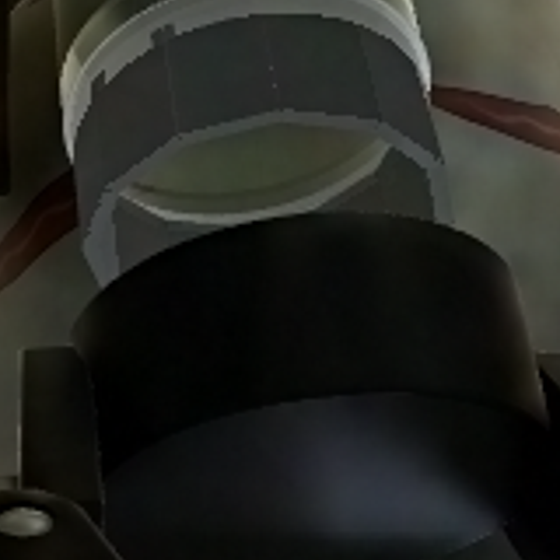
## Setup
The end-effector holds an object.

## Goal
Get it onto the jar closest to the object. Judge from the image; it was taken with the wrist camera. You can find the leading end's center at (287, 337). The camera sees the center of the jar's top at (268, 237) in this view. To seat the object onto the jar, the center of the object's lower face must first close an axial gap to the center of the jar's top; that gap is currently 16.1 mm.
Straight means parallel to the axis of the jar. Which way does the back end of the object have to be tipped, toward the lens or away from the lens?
Toward the lens

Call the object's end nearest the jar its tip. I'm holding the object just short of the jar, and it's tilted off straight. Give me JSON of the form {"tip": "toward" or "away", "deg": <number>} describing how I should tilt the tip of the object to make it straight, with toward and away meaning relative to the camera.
{"tip": "away", "deg": 4.2}

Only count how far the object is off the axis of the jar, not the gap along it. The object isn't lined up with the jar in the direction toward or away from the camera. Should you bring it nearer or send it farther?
Farther
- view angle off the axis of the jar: 52.6 degrees
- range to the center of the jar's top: 18.2 cm
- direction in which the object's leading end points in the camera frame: [-0.03, -0.82, 0.57]
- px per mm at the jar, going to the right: 8.5
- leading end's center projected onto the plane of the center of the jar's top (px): (267, 224)
